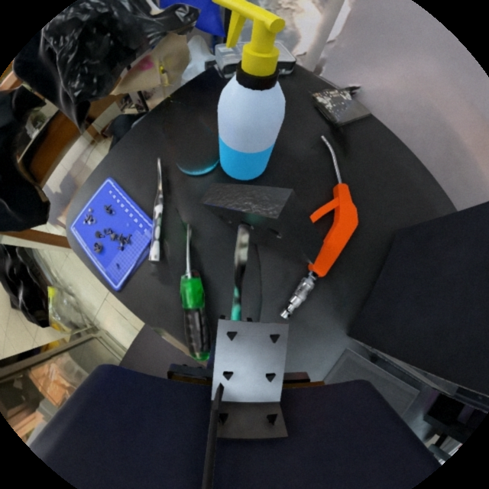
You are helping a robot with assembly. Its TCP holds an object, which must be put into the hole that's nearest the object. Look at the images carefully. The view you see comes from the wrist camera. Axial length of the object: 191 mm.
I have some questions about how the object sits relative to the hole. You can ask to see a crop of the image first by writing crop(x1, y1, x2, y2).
crop(200, 180, 300, 280)
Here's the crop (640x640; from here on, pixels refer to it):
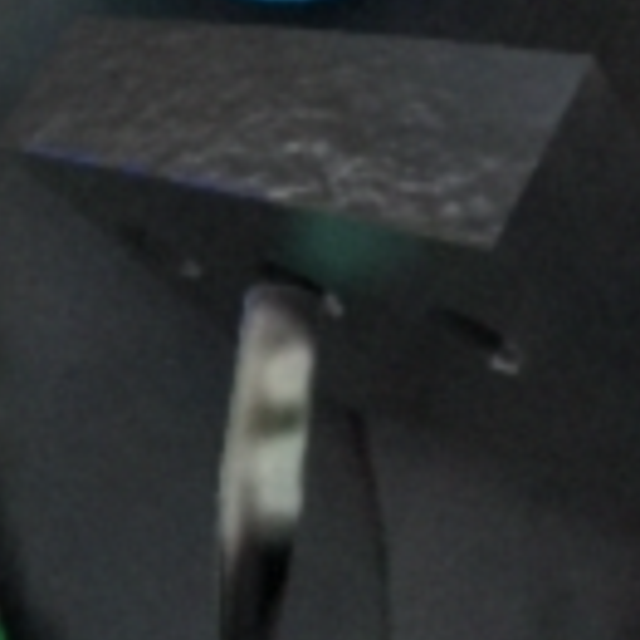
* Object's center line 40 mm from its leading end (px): (248, 568)

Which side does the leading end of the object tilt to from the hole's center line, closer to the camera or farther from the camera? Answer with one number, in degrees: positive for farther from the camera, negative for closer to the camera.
4
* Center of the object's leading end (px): (284, 294)
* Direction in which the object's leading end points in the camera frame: [0.13, -0.97, 0.19]
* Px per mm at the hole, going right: 6.5

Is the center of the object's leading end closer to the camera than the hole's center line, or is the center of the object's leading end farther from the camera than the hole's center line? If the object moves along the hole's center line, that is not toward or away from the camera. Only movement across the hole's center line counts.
Closer
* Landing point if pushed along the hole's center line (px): (298, 270)

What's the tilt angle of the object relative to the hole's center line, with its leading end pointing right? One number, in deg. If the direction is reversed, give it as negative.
-22

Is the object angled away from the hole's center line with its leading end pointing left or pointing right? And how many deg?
Left, 22°
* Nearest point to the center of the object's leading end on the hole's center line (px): (284, 311)
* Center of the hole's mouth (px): (297, 289)
